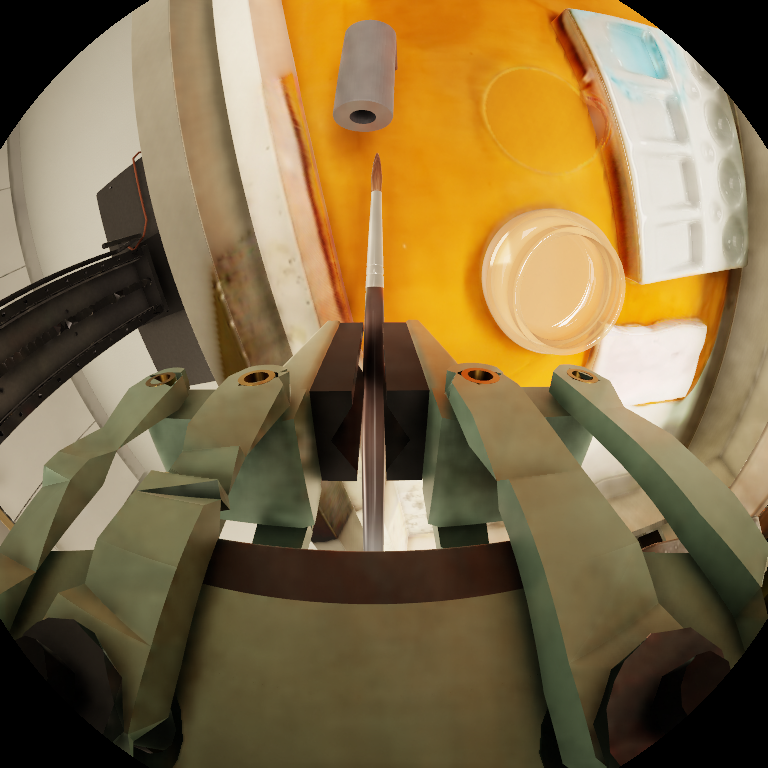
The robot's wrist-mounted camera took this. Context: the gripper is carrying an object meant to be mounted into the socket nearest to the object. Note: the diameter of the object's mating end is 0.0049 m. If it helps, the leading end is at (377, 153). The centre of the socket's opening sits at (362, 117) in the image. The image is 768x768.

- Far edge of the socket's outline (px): (362, 123)
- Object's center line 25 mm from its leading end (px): (376, 208)
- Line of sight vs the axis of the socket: 53°
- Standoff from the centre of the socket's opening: 6.4 mm
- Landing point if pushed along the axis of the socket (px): (378, 140)
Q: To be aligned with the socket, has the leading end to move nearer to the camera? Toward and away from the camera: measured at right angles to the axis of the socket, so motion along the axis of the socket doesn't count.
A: Yes
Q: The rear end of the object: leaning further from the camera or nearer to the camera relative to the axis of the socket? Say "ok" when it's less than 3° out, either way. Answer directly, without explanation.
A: Nearer
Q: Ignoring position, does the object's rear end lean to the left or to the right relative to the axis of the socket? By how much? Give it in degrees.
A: 1° right
